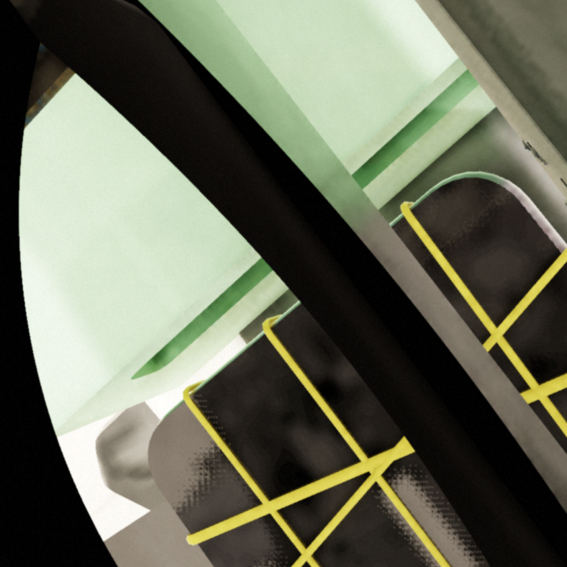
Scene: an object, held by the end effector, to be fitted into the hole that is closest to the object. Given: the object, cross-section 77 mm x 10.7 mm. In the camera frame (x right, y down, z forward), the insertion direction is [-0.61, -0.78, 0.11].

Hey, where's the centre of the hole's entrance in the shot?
(302, 232)
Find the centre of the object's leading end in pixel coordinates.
(290, 302)
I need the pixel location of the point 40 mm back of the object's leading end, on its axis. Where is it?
(449, 513)
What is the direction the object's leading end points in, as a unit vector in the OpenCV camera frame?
[-0.60, -0.79, 0.11]
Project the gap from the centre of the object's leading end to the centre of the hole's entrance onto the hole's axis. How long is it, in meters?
0.0076 m
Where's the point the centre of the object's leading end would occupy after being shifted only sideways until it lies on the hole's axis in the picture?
(331, 270)
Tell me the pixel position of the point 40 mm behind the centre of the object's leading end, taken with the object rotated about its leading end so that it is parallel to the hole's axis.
(451, 512)
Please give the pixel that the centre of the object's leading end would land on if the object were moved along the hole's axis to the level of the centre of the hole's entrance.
(261, 263)
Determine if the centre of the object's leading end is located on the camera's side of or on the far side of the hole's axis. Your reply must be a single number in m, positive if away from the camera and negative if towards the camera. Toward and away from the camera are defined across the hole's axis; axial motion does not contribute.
0.0002
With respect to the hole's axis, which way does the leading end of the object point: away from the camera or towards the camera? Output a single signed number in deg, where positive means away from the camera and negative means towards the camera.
-0.2
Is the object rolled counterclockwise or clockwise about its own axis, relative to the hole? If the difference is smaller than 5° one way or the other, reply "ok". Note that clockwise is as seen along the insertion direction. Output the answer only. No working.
ok
